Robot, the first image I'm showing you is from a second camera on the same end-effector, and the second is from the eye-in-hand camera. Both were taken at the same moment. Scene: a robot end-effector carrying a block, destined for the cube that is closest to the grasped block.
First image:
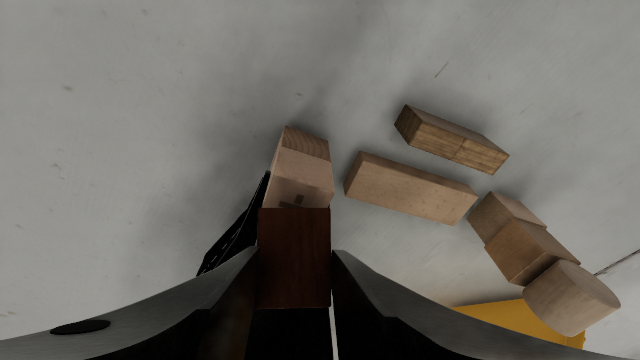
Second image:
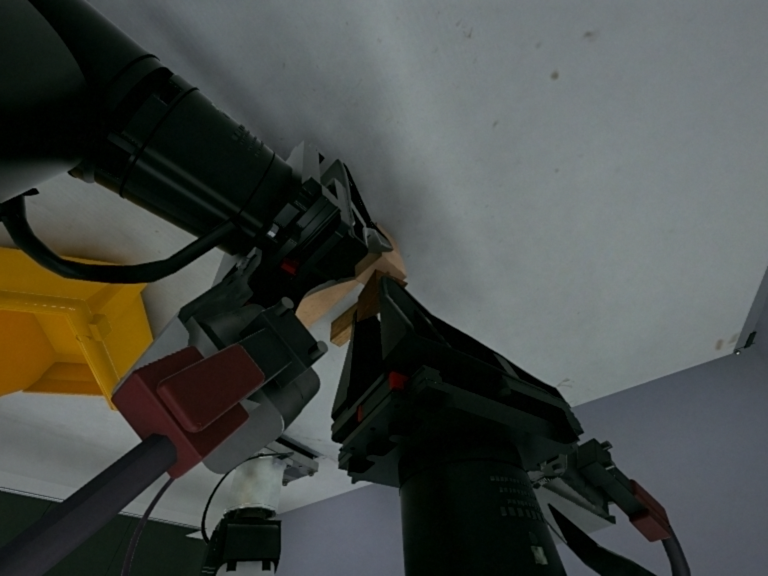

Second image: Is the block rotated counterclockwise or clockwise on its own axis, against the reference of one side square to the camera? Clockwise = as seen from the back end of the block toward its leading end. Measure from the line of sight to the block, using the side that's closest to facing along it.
Clockwise
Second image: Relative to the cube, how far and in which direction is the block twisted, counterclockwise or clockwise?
It's twisted 18° counterclockwise.
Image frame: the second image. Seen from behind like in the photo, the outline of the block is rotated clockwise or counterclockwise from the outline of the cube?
counterclockwise
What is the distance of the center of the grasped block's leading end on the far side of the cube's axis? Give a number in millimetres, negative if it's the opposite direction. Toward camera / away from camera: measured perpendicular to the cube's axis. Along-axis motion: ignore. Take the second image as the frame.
0
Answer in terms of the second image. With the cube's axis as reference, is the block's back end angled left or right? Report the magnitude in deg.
Left, 3°
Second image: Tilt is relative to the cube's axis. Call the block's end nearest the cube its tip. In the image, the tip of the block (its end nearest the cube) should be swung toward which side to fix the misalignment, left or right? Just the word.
left
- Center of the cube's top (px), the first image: x=295, y=208
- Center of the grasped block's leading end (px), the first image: x=294, y=230
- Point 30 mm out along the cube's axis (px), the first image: x=292, y=256
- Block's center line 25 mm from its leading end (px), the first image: x=293, y=281
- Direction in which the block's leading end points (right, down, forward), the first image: [-0.06, -0.59, 0.81]
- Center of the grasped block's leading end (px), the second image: x=382, y=289
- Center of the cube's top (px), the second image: x=381, y=278
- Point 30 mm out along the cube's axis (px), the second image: x=385, y=302
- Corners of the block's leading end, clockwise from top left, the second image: x=375, y=268, x=408, y=282, x=388, y=308, x=357, y=296
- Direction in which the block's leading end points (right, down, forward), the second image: [-0.05, -0.61, 0.79]
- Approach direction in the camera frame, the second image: [-0.10, -0.61, 0.79]
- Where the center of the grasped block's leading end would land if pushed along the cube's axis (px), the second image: x=380, y=278
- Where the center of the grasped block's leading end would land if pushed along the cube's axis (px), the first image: x=296, y=209
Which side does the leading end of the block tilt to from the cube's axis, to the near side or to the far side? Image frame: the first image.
Near side
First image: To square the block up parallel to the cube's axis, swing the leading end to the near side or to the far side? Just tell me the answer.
Far side
